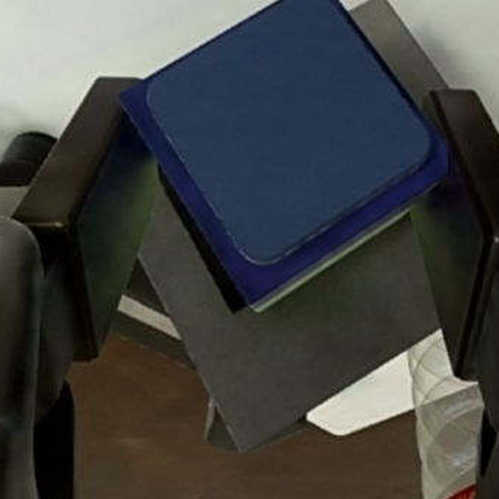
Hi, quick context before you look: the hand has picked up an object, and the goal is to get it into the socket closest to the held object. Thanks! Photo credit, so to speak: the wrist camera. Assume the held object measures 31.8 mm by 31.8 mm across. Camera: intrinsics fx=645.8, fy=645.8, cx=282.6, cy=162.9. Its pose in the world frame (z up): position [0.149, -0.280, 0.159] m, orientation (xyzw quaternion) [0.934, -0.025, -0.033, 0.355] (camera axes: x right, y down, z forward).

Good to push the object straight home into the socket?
No. Swing the object's back end 3 deg toward the top of the picture, pivoting on its leading end. Turn it 3 deg clockwise, as seen from its back end. Shift the object 0.003 m left and 0.001 m toward the top of the picture. Then push it straight in.
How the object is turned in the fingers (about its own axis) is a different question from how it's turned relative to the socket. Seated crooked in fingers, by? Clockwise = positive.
-35°
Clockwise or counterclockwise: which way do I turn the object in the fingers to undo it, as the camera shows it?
clockwise
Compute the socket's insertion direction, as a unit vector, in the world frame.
[-0.10, -0.85, -0.52]
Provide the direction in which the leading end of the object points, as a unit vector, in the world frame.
[-0.09, -0.82, -0.56]
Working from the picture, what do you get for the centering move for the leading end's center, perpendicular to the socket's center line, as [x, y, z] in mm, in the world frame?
[-3.2, 0.6, -0.3]
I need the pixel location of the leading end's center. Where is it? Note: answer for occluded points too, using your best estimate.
(283, 191)
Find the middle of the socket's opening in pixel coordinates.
(266, 189)
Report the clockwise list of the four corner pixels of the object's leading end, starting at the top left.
(164, 166), (307, 79), (403, 215), (257, 313)
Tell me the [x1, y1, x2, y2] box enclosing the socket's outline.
[145, 78, 389, 314]
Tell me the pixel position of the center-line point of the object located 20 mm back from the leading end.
(285, 164)
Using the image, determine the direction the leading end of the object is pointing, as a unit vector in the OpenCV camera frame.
[-0.01, 0.25, 0.97]
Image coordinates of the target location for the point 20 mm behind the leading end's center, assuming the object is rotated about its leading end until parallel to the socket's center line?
(286, 158)
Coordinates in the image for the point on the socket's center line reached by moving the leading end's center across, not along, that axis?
(266, 187)
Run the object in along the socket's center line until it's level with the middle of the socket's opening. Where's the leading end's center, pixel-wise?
(283, 192)
